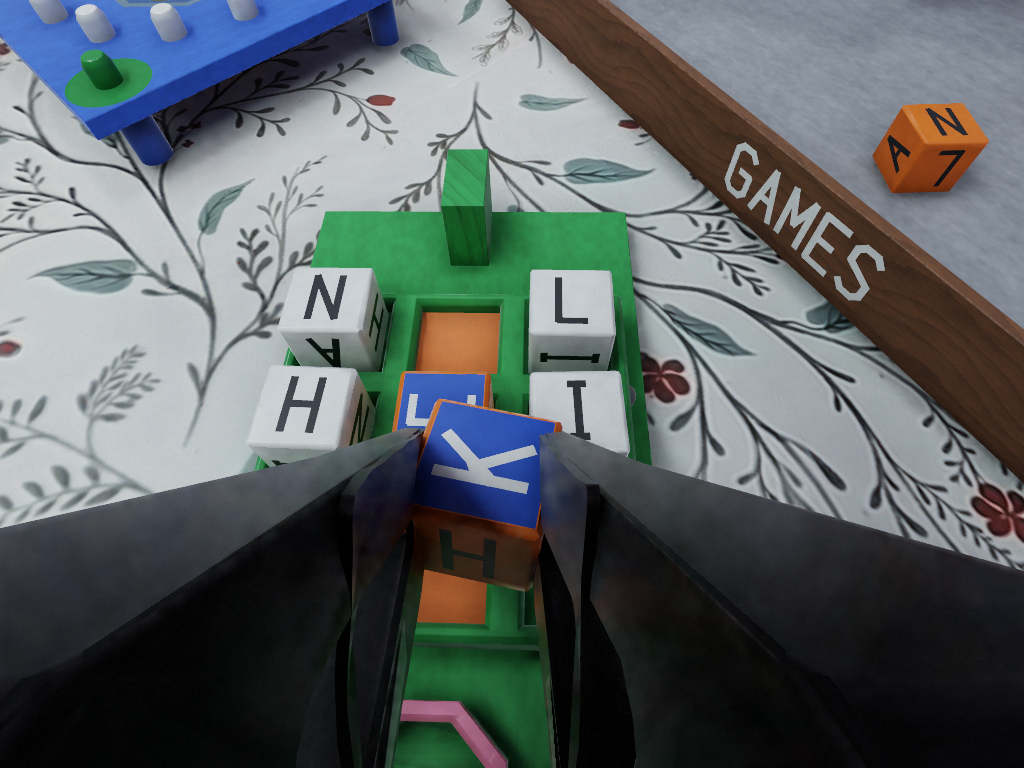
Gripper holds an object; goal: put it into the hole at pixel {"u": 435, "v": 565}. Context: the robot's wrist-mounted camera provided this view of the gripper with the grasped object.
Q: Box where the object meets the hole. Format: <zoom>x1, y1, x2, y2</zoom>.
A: <zoom>290, 350, 680, 740</zoom>
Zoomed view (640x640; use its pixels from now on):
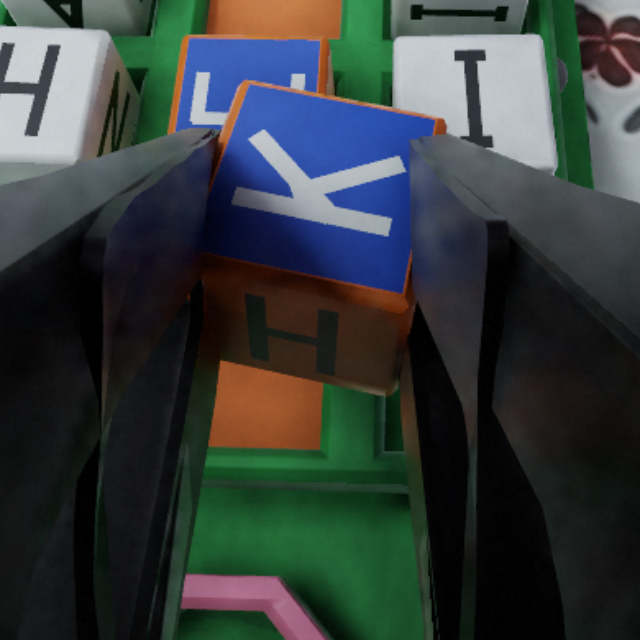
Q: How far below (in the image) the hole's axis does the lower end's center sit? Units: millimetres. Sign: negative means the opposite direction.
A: -0.8
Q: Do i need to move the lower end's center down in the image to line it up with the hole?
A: yes
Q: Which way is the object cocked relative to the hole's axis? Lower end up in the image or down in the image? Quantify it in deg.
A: down, 10°
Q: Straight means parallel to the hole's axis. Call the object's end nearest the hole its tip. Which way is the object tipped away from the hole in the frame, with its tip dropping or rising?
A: dropping
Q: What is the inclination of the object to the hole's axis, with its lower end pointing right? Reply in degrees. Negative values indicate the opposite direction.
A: -4
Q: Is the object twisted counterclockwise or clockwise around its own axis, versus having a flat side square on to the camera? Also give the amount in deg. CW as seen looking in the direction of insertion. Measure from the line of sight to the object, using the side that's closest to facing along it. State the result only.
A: clockwise, 12°
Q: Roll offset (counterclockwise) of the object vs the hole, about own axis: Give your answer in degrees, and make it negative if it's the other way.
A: -10
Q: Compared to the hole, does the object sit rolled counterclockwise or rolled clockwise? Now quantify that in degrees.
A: clockwise, 10°
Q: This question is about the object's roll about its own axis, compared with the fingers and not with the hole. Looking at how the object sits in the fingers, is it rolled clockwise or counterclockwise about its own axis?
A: clockwise
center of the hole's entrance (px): (238, 353)
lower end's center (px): (316, 286)
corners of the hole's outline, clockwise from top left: (159, 261), (334, 265), (326, 455), (132, 450)
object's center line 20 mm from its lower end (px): (319, 180)
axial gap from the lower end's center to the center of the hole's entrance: 26.4 mm
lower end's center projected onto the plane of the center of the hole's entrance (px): (330, 346)
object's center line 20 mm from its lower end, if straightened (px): (301, 216)
